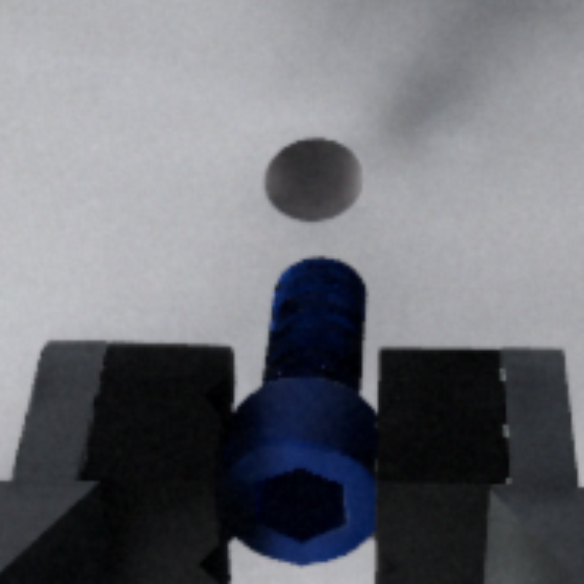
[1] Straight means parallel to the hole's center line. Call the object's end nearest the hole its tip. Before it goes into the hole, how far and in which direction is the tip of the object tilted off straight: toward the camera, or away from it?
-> 2° away from the camera
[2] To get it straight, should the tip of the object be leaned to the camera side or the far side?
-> Lean it 2° to the camera side.
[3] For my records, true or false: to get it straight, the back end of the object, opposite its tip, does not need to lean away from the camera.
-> False
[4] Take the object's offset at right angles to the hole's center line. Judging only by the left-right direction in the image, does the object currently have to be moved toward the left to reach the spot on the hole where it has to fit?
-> No
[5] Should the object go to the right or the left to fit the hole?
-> It should go to the right.
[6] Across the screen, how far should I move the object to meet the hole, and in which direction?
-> 0.7 mm to the right
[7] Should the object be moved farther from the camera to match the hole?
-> No
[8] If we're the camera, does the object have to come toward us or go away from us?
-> toward us
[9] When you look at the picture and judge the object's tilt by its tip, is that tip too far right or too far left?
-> The tip is too far right.
